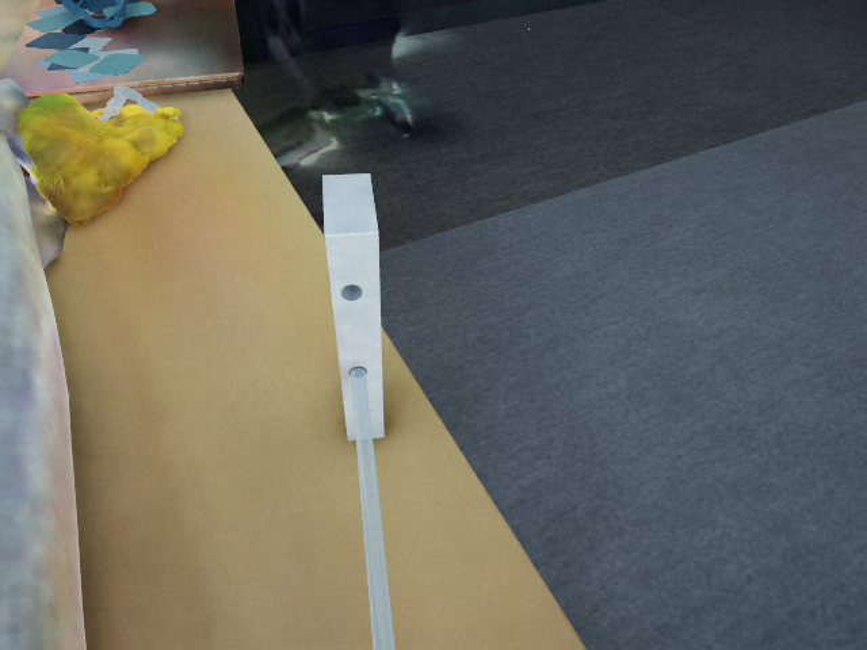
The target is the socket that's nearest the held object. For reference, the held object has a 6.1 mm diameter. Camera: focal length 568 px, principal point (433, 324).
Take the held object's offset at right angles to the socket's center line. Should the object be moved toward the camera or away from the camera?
away from the camera
